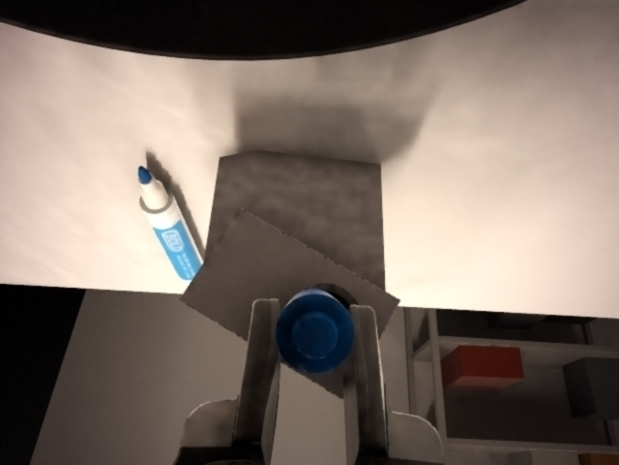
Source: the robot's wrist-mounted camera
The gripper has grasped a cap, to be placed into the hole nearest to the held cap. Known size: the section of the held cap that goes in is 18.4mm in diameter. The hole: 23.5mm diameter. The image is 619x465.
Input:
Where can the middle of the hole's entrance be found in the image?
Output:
[325, 319]
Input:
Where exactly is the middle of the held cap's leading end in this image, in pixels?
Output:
[313, 317]
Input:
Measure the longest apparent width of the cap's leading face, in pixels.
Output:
58 px
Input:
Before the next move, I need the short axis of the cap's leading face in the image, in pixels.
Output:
57 px
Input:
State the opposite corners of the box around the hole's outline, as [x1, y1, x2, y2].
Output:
[288, 283, 362, 358]
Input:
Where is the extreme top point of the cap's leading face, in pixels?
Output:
[313, 288]
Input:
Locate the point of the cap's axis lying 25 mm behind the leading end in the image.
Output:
[315, 335]
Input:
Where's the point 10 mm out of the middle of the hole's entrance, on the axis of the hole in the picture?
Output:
[326, 317]
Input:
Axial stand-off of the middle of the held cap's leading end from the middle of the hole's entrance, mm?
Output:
Unclear from nearly end-on: probably 4 to 20 mm. A side view would settle it.
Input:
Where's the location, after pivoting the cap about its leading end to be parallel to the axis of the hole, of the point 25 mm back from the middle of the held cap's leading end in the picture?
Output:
[315, 308]
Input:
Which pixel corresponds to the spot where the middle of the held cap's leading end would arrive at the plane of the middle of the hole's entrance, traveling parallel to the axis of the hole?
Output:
[311, 321]
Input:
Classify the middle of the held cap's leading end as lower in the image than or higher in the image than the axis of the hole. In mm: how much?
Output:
Lower, 0.6 mm
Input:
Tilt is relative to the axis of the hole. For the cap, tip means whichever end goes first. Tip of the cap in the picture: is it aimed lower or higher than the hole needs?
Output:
higher
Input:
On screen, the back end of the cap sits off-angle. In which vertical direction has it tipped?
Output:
Down
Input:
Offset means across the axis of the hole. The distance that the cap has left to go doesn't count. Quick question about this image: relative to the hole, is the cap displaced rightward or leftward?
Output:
It's displaced leftward.
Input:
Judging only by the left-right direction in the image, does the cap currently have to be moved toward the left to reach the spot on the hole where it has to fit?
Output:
No
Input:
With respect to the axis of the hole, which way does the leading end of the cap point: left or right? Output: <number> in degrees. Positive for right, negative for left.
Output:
0
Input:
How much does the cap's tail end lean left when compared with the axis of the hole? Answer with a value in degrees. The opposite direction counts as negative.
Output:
0
